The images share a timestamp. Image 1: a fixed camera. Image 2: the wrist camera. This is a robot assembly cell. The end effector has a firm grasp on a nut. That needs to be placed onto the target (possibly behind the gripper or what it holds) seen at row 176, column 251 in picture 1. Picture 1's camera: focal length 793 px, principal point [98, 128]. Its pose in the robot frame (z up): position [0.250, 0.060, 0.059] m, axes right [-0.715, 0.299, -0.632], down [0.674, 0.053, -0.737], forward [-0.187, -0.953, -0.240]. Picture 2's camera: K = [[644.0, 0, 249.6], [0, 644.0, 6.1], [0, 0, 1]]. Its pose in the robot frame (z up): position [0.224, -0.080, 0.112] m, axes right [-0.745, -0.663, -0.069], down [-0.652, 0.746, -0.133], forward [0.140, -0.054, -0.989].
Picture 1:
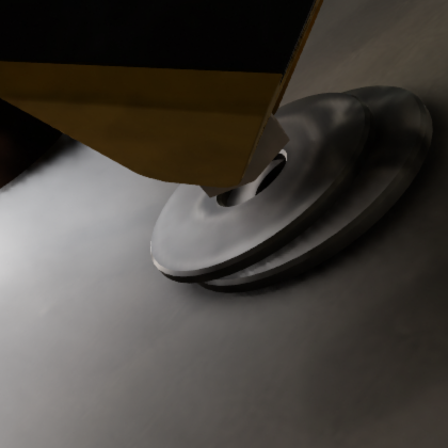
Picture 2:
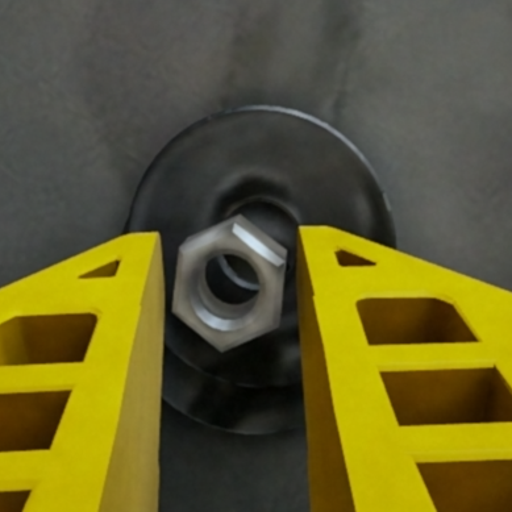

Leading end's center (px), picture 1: [244, 158]
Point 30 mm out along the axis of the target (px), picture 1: [140, 39]
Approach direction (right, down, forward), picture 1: [0.63, 0.74, 0.24]
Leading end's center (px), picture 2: [234, 273]
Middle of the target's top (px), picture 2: [259, 243]
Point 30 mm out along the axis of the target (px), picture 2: [244, 304]
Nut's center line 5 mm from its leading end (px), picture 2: [229, 283]
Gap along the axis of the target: 5.2 mm
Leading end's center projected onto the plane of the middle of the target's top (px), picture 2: [237, 264]
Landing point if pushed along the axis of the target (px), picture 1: [263, 182]

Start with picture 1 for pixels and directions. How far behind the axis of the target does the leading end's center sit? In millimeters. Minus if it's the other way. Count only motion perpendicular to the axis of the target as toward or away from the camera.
-4.7

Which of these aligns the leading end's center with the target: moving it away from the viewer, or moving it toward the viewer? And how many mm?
4.7 mm away

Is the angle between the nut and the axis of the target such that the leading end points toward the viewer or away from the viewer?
Away
